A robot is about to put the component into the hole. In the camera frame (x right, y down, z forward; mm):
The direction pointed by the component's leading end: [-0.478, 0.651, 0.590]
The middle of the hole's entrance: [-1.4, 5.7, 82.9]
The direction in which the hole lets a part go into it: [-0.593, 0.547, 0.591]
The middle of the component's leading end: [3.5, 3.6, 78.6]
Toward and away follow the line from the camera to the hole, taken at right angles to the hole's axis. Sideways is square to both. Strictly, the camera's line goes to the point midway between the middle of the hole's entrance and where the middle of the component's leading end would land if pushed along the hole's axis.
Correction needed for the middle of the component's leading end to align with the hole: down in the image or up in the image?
up
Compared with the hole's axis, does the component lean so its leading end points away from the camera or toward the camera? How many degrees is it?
1 degree away
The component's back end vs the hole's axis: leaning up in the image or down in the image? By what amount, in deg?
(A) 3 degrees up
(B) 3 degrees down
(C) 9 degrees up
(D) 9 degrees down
C
